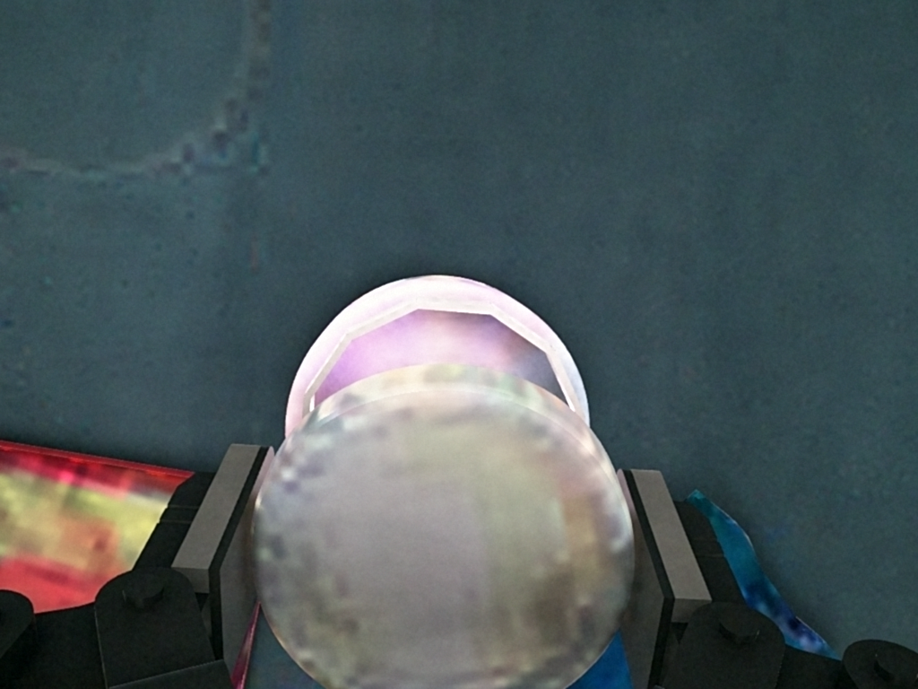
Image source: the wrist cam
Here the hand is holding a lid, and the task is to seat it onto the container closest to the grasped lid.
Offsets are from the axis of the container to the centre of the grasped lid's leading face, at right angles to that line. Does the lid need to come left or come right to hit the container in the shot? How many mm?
Right, 2.1 mm
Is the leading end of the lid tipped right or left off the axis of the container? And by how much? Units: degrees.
right, 5°
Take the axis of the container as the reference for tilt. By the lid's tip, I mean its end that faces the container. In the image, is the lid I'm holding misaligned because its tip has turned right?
Yes
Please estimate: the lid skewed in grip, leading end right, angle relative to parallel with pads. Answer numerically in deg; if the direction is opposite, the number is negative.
0
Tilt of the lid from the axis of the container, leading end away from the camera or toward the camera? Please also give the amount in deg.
toward, 8°
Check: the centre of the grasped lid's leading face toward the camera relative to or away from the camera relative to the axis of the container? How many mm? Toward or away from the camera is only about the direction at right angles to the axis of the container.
away, 8.5 mm
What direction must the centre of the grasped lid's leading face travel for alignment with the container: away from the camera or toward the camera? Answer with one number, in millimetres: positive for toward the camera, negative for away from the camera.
8.5
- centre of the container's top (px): [443, 444]
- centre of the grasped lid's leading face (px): [443, 536]
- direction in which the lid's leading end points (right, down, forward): [0.01, -0.32, 0.95]
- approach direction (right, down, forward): [-0.06, -0.17, 0.98]
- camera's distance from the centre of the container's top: 17.5 cm
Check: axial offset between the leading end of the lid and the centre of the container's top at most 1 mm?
no
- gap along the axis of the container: 24.0 mm
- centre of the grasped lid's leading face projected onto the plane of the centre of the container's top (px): [438, 489]
